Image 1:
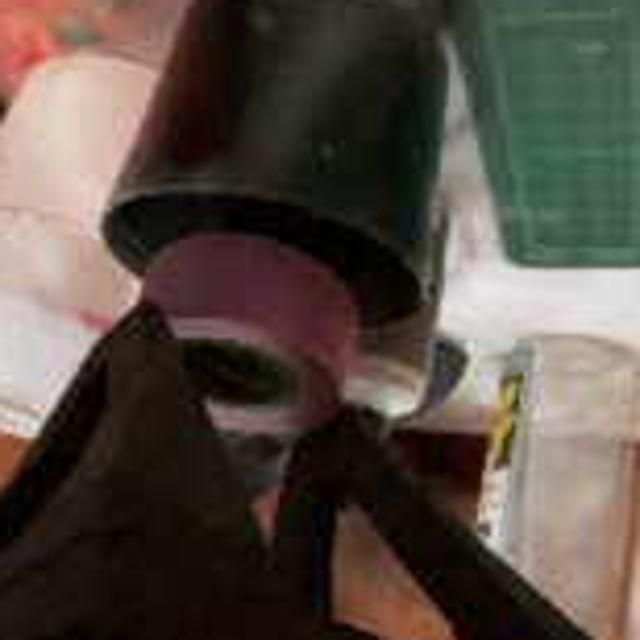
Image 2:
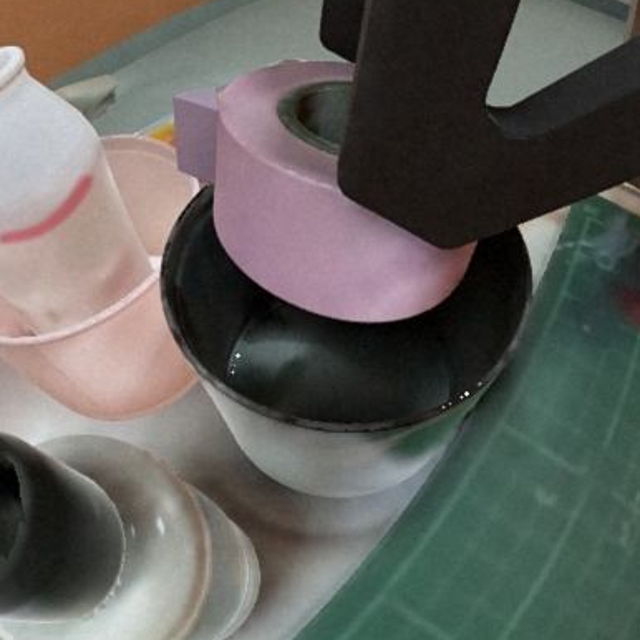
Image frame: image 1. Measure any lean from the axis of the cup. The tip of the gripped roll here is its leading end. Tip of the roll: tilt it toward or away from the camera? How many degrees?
Toward, 12°
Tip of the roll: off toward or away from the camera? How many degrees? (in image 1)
Away, 12°
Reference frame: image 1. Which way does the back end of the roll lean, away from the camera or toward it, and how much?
Toward the camera, 12 degrees.
